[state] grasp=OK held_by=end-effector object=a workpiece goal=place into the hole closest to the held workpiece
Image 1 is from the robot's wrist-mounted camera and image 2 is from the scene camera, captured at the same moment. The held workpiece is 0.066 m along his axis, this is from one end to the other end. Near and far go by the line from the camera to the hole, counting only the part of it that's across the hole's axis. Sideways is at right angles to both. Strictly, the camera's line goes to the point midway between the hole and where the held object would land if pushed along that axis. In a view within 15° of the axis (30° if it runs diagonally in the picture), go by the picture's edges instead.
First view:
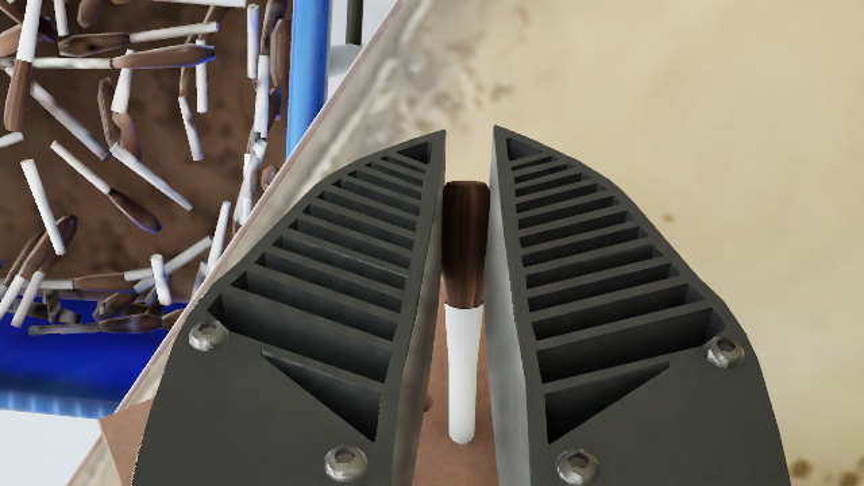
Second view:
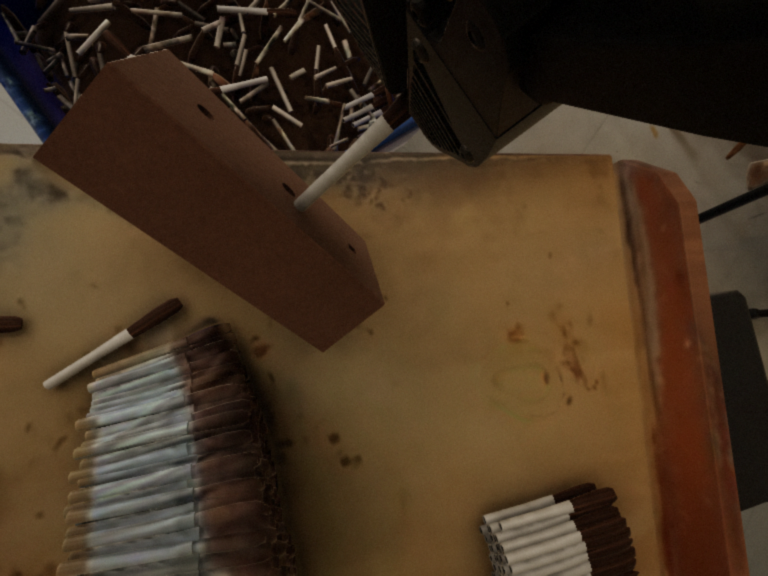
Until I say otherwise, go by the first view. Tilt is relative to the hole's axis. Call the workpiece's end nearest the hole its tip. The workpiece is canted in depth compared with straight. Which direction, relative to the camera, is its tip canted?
Away from the camera

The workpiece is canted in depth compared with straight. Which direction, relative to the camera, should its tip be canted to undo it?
Toward the camera

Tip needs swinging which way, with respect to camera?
Toward the camera.

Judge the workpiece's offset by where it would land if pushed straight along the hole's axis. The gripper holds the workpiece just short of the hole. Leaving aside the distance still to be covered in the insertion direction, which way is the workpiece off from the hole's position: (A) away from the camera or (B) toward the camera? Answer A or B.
B

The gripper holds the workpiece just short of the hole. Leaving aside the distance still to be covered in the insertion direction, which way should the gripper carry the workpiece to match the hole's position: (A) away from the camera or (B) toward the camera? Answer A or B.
A

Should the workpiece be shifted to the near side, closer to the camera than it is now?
No

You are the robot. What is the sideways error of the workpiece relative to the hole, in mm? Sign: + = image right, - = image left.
+8.1 mm

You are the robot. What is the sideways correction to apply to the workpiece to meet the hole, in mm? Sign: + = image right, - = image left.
-8.1 mm
